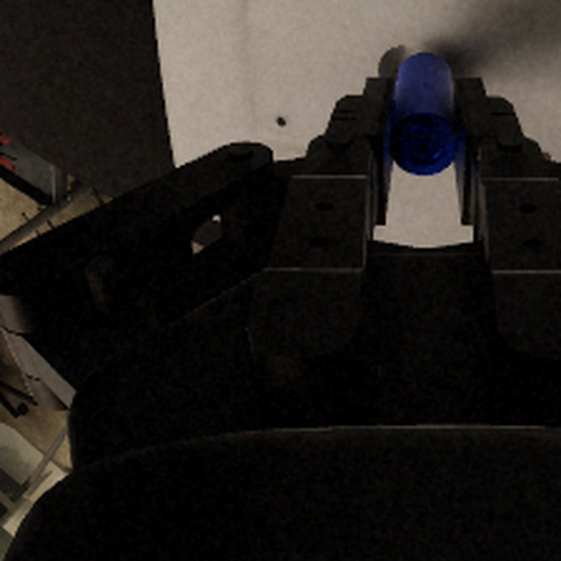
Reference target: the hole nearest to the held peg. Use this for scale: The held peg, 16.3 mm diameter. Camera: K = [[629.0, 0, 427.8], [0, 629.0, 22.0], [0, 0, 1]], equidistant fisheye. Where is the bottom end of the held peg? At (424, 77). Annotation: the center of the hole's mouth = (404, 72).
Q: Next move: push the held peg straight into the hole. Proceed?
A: No. Swing the held peg's rear end 15° to the left and 2° toward the bottom of the picture, pivoting on its leading end. Shift the held peg 7.2 mm to the left. Then slide it straight in.
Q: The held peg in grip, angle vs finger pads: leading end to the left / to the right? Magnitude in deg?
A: 1° right
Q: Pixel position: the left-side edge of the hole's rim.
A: (378, 70)
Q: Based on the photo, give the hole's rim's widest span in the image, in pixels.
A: 55
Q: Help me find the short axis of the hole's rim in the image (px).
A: 49
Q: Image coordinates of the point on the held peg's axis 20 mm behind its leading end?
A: (424, 101)
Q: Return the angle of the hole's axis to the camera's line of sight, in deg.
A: 27
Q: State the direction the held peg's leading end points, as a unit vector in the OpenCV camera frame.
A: [0.00, -0.24, 0.97]
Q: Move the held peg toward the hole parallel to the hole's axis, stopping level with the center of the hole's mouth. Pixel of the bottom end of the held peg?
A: (427, 74)
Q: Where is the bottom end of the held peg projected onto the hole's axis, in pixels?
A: (401, 75)
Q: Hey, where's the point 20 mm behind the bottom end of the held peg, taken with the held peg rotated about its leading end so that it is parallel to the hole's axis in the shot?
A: (405, 102)
